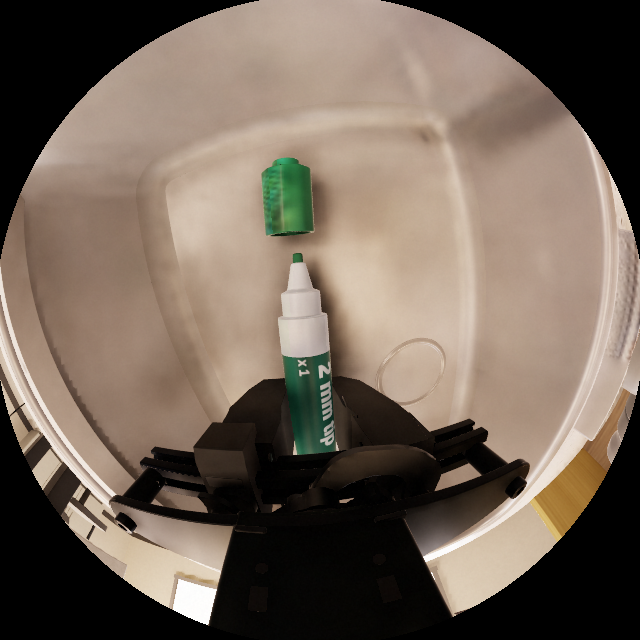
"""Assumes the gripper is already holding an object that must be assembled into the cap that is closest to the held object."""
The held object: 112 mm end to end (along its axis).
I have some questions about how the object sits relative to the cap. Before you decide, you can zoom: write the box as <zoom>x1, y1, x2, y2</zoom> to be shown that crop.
<zoom>200, 170, 360, 330</zoom>
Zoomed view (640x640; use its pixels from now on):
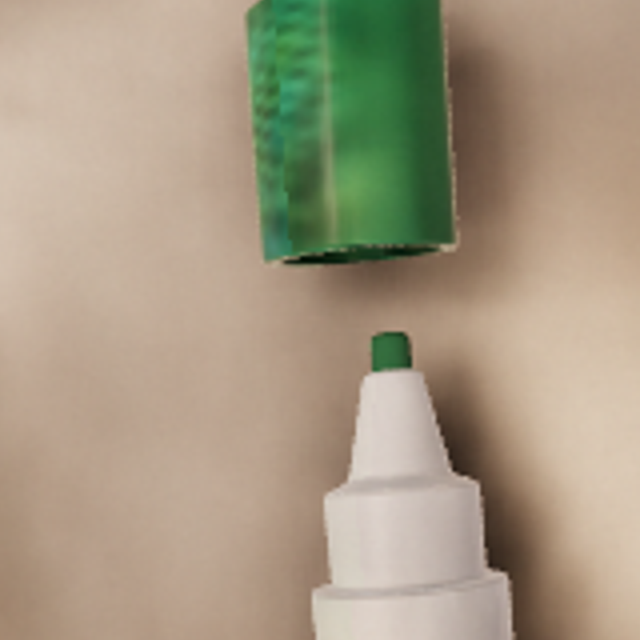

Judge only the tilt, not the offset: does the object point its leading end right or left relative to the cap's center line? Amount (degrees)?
right, 1 degree

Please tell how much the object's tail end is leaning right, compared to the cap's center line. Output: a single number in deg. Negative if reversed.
-1

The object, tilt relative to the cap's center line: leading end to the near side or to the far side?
far side

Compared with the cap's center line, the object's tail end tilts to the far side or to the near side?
near side

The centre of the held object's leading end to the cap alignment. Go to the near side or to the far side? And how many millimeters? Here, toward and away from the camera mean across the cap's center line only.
Hard to tell from this view: somewhere between 4.0 mm to the near side and 14.0 mm to the far side. I'd look again from closer, or from another side.
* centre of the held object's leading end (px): [389, 333]
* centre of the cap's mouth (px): [361, 255]
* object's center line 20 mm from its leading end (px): [407, 560]
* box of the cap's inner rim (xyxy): [280, 245, 441, 265]
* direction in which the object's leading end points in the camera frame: [-0.08, -0.99, -0.13]
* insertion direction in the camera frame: [-0.07, -0.95, -0.31]
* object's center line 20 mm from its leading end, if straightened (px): [408, 553]
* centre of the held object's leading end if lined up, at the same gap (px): [367, 335]
